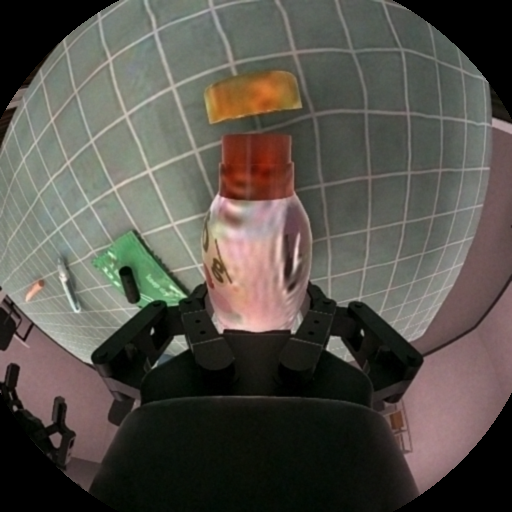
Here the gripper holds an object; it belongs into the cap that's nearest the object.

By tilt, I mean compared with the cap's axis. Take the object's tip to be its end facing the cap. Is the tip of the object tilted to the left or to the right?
The tip is tilted to the right.
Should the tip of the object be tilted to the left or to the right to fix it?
The tip should be tilted to the left.
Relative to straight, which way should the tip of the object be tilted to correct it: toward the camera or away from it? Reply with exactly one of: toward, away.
toward
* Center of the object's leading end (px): [256, 134]
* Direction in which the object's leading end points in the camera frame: [-0.01, -0.86, -0.52]
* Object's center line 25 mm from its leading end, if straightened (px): [265, 179]
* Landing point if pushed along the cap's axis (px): [252, 114]
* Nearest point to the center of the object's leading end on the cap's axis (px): [260, 134]
